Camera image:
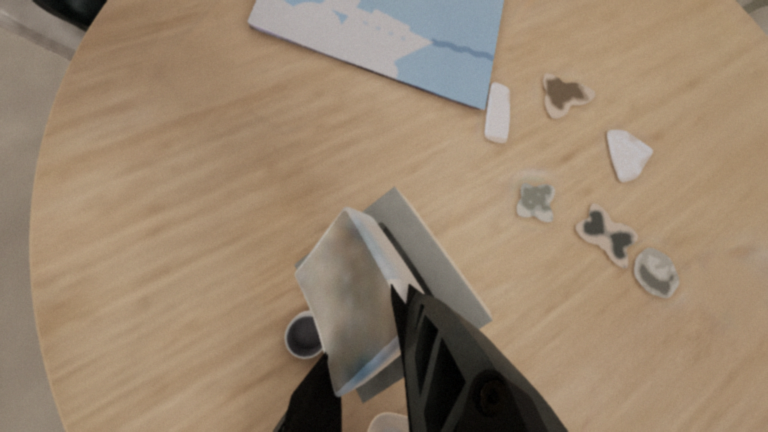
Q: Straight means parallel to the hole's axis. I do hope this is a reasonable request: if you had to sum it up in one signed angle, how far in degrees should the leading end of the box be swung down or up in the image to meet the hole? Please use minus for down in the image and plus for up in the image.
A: +5°
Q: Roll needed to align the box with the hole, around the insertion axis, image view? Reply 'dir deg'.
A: cw 3
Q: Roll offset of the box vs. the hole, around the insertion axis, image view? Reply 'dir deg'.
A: ccw 3
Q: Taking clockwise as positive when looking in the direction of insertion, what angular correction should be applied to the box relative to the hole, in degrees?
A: 3°
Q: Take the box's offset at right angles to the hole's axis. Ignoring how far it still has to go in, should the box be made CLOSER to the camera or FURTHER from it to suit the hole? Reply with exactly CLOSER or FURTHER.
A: FURTHER
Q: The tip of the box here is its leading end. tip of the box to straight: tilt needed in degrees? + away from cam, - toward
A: +15°
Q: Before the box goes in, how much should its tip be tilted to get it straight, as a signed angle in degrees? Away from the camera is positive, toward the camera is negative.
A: +15°
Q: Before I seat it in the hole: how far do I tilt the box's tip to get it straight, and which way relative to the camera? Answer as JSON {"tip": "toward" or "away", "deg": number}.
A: {"tip": "away", "deg": 15}
